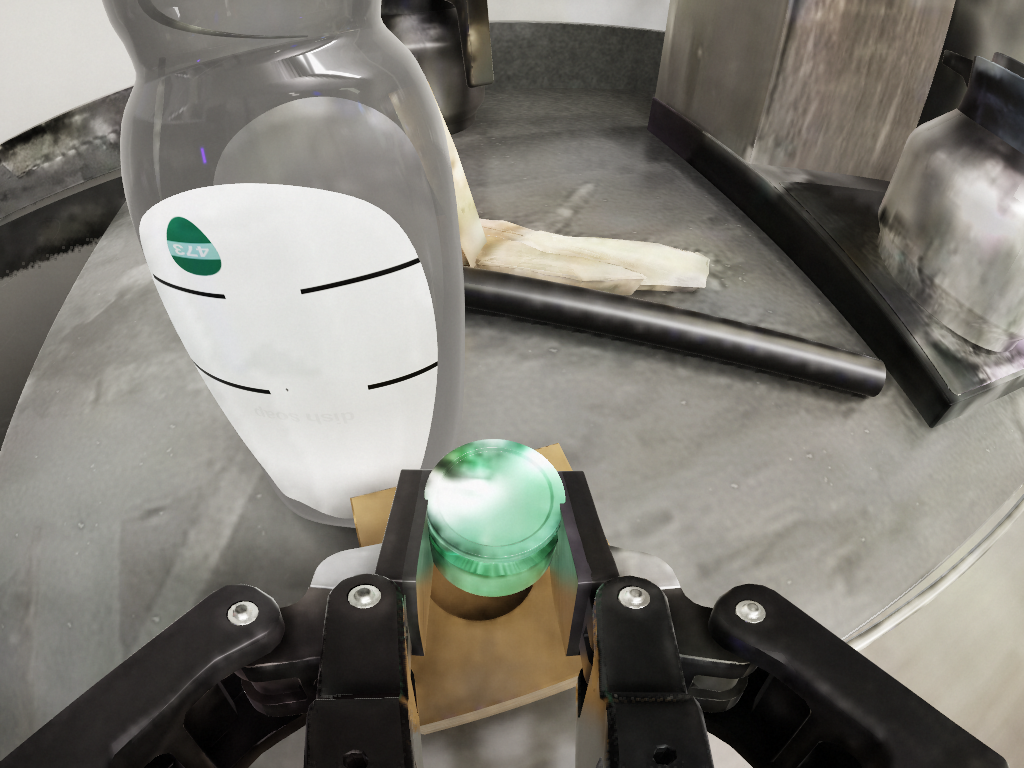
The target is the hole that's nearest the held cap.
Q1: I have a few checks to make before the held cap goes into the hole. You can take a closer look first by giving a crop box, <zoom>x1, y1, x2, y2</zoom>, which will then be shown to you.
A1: <zoom>360, 450, 610, 700</zoom>
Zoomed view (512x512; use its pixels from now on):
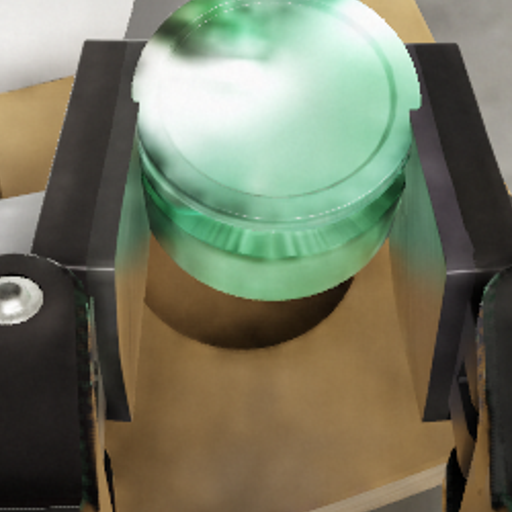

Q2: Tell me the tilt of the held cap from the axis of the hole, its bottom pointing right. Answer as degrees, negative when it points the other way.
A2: -1

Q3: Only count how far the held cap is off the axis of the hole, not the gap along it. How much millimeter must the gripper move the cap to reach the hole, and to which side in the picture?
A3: 3.8 mm to the left

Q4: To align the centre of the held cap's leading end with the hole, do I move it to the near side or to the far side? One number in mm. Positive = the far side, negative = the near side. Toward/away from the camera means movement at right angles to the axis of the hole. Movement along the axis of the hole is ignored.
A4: 2.6

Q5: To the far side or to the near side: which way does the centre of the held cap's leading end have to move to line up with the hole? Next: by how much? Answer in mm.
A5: Far side, 2.6 mm

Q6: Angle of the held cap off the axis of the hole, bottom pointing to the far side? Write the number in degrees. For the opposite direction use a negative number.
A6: -3

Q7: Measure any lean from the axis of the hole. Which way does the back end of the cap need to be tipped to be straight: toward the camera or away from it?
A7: The back end needs to be tipped toward the camera.

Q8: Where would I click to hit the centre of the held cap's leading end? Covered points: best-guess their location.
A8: (270, 180)

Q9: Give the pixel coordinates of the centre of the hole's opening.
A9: (241, 236)

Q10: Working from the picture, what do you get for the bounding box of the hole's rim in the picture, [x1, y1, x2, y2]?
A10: [123, 132, 360, 349]

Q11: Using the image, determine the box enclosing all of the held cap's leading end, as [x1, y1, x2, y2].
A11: [140, 71, 400, 301]

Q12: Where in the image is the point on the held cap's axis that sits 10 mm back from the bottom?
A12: (272, 138)

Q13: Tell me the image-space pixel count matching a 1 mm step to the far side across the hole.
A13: 6.6

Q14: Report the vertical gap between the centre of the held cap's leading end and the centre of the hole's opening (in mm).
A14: 24.6 mm

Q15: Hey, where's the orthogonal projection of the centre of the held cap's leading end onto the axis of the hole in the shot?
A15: (237, 160)

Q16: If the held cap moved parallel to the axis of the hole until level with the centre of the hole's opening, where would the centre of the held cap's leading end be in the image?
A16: (269, 253)

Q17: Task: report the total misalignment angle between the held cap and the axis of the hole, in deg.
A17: 3 deg
